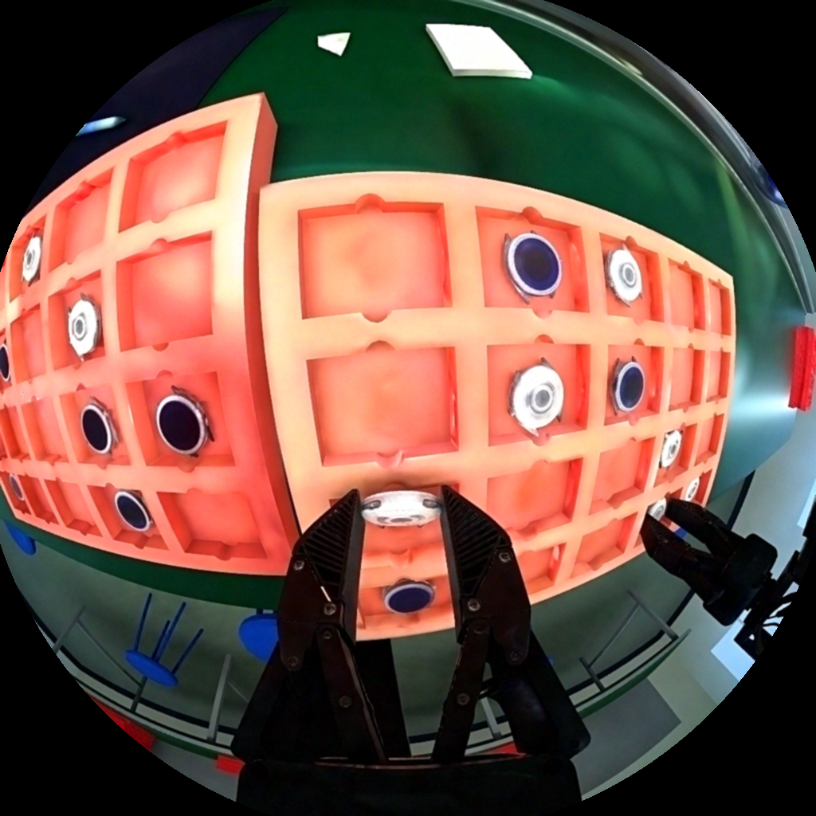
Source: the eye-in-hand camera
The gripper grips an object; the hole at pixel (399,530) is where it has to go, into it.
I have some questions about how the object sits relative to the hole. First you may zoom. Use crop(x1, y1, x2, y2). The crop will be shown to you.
crop(170, 290, 490, 610)
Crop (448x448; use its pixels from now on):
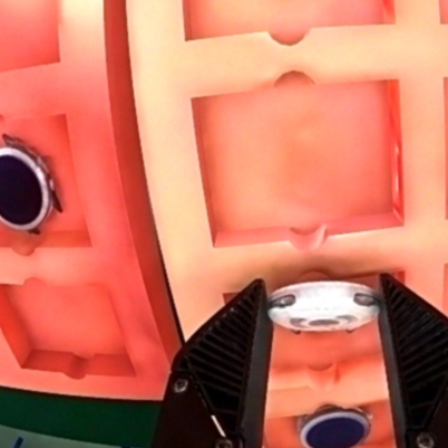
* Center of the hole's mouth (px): [321, 337]
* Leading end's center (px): [323, 297]
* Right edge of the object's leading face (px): [378, 293]
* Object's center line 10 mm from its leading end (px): [324, 322]
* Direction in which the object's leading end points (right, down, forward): [-0.04, -0.80, 0.59]
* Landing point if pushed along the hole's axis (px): [317, 274]
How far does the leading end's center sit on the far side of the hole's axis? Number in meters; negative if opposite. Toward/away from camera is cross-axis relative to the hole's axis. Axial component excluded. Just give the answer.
-0.033
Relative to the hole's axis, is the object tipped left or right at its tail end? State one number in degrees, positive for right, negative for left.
-11.2
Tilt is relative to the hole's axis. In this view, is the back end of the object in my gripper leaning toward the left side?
Yes
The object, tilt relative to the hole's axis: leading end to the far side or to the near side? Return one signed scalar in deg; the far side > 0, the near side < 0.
-38.0
